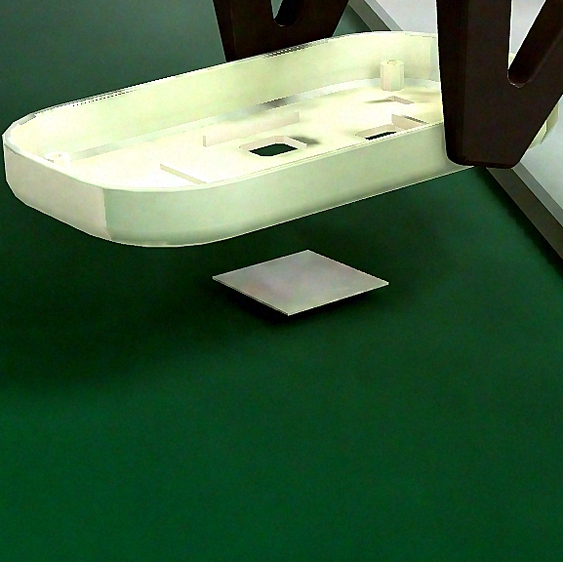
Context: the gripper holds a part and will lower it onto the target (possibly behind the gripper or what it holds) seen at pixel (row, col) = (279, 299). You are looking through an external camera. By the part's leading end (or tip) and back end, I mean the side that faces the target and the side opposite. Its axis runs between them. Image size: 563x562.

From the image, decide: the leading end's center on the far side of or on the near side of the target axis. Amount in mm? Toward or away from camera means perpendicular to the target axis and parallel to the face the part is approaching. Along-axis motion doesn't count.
near side, 2.6 mm
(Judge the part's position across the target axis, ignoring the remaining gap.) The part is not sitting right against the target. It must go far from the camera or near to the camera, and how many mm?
Far from the camera, by 2.6 mm.
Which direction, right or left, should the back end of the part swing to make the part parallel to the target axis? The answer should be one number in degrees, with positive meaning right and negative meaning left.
1
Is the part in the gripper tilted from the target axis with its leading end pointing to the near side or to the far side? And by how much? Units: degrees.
near side, 1°
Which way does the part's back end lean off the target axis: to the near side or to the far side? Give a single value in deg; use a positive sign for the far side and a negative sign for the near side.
1
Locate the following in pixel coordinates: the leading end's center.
[287, 162]
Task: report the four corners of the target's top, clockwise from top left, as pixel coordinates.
[211, 277], [308, 247], [387, 282], [288, 314]
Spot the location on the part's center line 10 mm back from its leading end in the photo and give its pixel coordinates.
[285, 108]
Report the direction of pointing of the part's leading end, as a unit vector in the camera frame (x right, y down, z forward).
[0.05, 0.93, 0.36]
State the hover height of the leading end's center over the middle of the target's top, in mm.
23.3 mm
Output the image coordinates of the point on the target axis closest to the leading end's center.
[296, 157]
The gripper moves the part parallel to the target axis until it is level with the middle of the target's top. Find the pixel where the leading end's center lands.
[291, 285]
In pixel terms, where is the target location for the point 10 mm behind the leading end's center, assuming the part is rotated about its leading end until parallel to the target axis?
[286, 108]
